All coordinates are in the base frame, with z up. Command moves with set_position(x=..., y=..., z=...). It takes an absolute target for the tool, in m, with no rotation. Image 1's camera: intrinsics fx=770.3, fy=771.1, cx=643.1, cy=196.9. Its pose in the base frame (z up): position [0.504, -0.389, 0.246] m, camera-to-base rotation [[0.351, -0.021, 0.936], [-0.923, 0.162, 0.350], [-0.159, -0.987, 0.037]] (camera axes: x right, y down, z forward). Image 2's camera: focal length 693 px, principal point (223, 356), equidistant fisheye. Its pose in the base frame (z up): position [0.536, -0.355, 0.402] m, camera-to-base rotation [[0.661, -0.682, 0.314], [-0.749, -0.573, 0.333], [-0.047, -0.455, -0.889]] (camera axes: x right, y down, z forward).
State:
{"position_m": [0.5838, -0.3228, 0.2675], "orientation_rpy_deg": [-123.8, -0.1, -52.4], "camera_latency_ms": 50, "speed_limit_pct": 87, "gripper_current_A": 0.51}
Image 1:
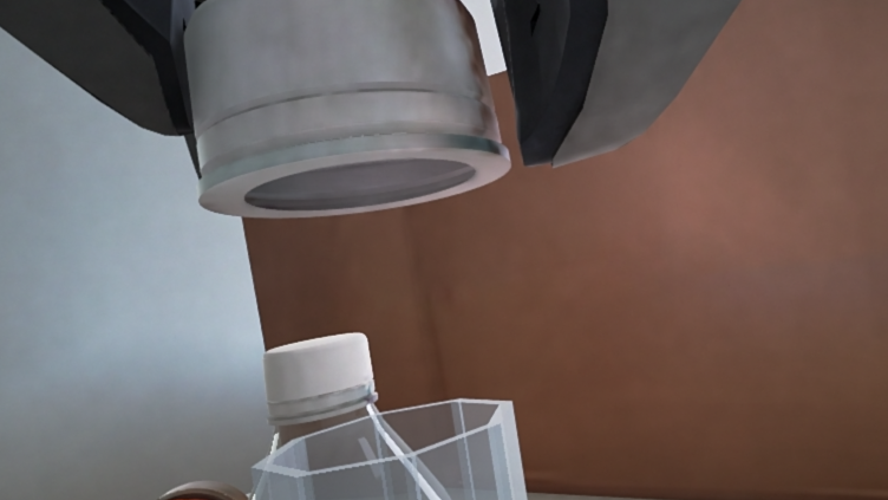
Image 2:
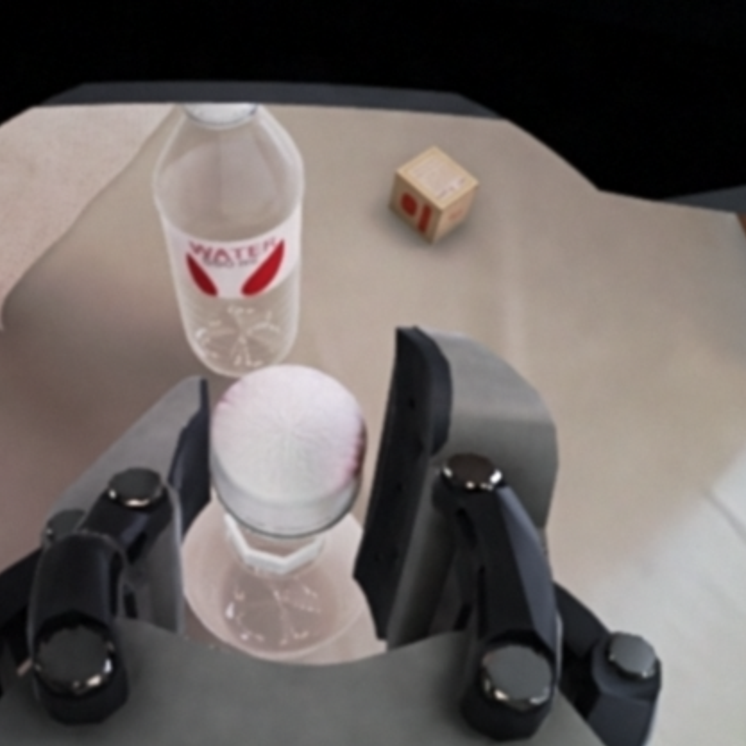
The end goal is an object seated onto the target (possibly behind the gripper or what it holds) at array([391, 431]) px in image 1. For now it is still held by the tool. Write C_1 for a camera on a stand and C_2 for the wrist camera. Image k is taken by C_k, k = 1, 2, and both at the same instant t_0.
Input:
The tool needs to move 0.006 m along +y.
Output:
set_position(x=0.5838, y=-0.3168, z=0.2675)
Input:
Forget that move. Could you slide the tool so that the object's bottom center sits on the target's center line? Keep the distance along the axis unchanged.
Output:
set_position(x=0.5809, y=-0.3238, z=0.2675)
